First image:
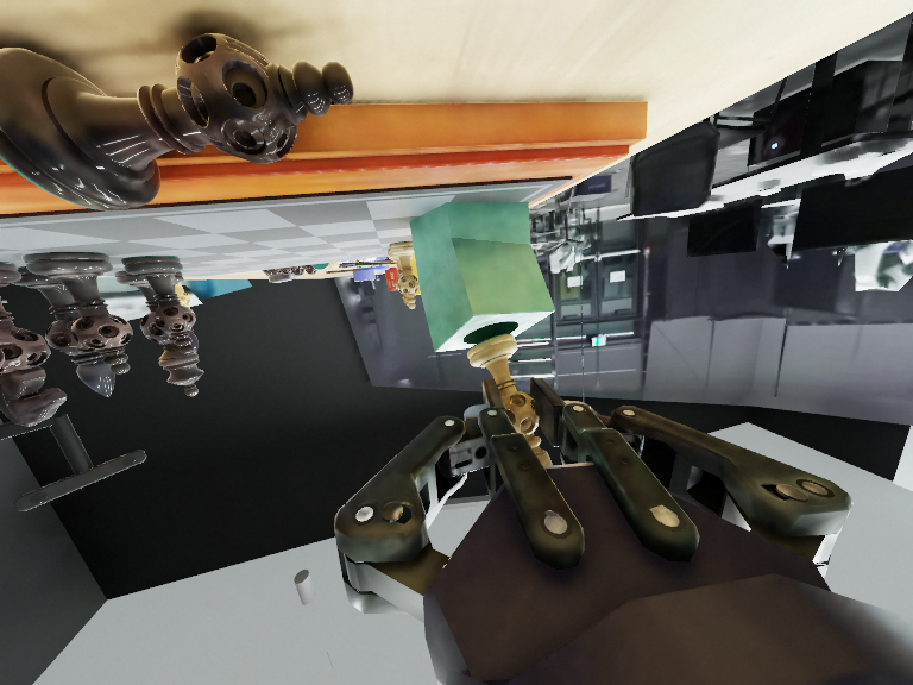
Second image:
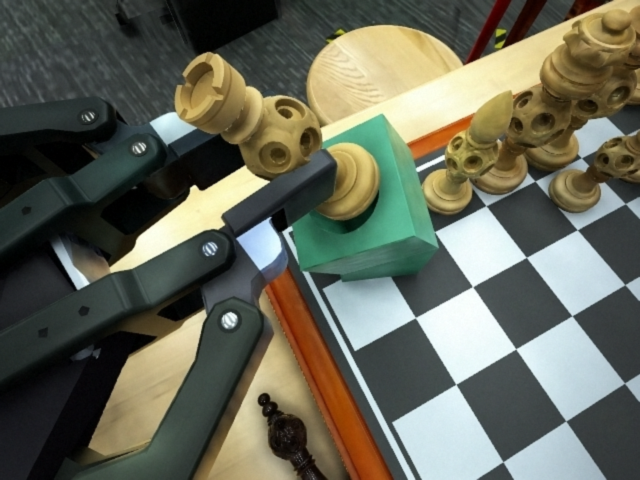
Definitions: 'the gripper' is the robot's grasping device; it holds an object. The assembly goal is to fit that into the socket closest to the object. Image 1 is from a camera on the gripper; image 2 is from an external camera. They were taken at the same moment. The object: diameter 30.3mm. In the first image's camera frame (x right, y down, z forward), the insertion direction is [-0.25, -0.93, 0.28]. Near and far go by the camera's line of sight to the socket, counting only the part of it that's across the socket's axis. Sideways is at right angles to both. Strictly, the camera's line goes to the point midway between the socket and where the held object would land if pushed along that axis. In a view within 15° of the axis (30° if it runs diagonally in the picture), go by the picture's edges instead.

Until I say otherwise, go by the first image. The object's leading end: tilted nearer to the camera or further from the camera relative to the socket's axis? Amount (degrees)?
1° nearer

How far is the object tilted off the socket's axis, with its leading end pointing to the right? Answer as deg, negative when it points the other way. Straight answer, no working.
-4

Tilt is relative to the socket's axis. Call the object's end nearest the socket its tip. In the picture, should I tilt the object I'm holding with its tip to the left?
No

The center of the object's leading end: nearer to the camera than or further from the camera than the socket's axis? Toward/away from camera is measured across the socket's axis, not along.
Further

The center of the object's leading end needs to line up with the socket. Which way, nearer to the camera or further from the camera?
Nearer
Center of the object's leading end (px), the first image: [489, 343]
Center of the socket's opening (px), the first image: [490, 333]
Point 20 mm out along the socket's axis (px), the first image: [500, 365]
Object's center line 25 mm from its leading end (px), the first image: [504, 382]
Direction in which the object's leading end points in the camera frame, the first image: [-0.32, -0.91, 0.26]
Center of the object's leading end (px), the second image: [347, 185]
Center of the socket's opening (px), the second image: [340, 194]
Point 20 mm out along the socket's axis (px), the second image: [317, 181]
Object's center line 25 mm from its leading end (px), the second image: [314, 162]
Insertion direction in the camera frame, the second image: [0.49, 0.12, 0.86]
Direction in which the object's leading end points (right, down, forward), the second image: [0.53, 0.18, 0.83]
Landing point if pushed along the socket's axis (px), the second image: [351, 187]
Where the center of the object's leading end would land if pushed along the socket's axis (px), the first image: [487, 336]

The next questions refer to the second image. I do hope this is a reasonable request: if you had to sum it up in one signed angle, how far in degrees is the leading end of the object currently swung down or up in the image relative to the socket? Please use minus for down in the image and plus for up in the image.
-2°

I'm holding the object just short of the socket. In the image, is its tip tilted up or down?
Down

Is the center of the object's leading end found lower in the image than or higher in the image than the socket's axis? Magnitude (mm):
4.6 mm higher
